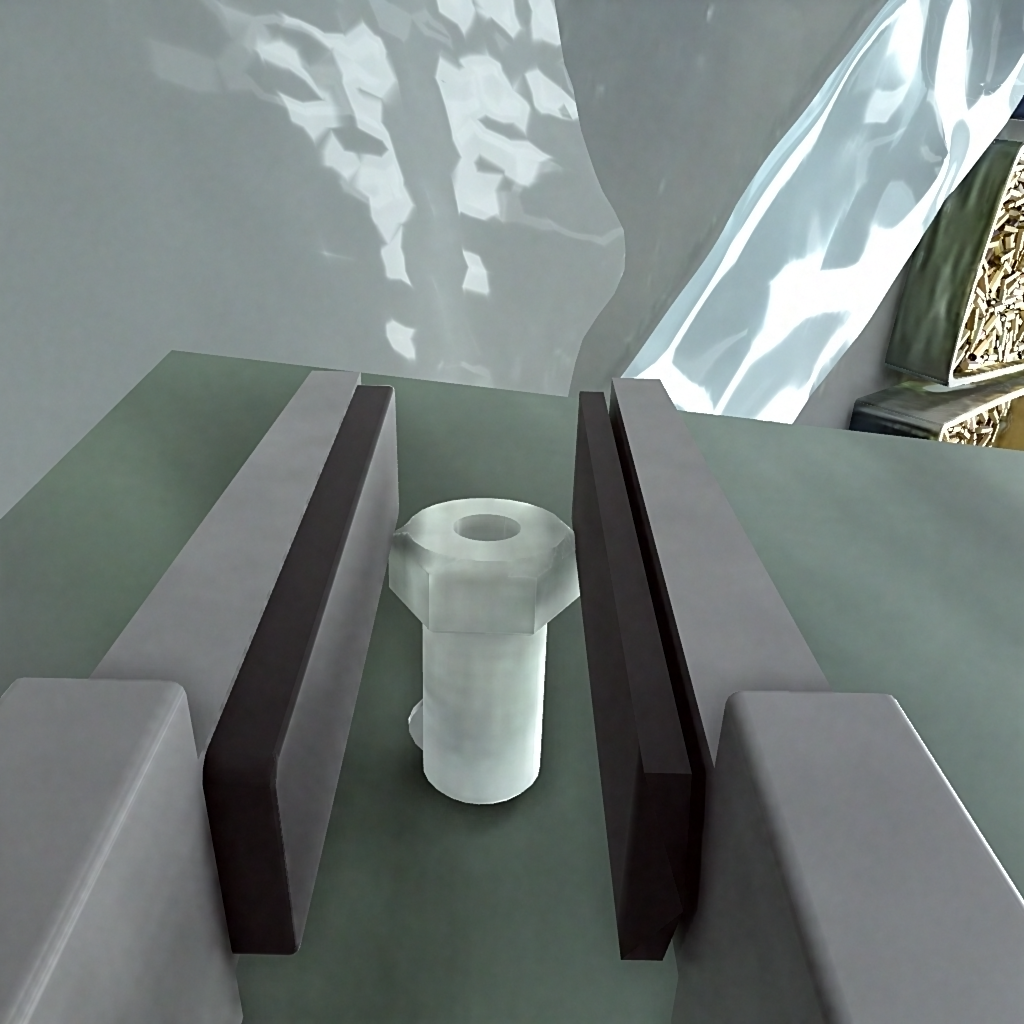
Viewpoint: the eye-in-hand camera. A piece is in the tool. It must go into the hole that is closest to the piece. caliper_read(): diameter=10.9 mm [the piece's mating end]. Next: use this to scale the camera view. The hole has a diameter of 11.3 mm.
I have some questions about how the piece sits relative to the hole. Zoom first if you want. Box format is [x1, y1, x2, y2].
[140, 410, 750, 1020]
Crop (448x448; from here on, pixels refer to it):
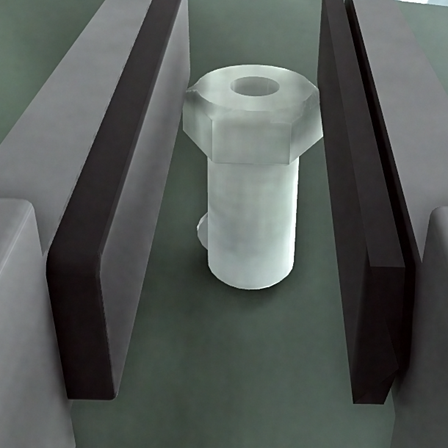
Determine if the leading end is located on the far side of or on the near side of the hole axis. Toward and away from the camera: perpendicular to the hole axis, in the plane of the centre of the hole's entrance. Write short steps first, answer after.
Leading end at (250, 264), hole at (237, 231)
Gap along the axis ≈ 2.0 mm
Pushed straight in, it lands at (249, 275)
Its miss has a component of 41.4 px to the near side
Scale that way ≈ 5.32 px/mm
Offset = 41.4 / 5.32 = 7.8 mm
=> Near side
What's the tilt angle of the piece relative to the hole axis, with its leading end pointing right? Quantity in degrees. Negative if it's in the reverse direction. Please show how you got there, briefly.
Leading end at (250, 264)
20 mm back along its center line: (254, 125)
If it were straight, that would be at (267, 137)
The difference has a component of 15.3 px left
At about 8.59 px/mm, that's 15.3 / 8.59 = 1.8 mm
Its rear end leans asin(1.8 / 20) = 5° that way, so its leading end points right
=> +5
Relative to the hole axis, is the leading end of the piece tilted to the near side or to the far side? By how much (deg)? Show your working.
If it were straight, the piece would be seen about 45° from end-on
It's seen about 52° from end-on
Its rear end leans 52 - 45 = 7° to the far side, so its leading end points to the near side
=> Near side, 7°
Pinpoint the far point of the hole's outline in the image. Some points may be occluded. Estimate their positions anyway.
(241, 205)
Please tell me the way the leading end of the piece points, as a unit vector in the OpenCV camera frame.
[-0.03, 0.92, 0.38]
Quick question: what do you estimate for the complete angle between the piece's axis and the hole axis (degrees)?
9°
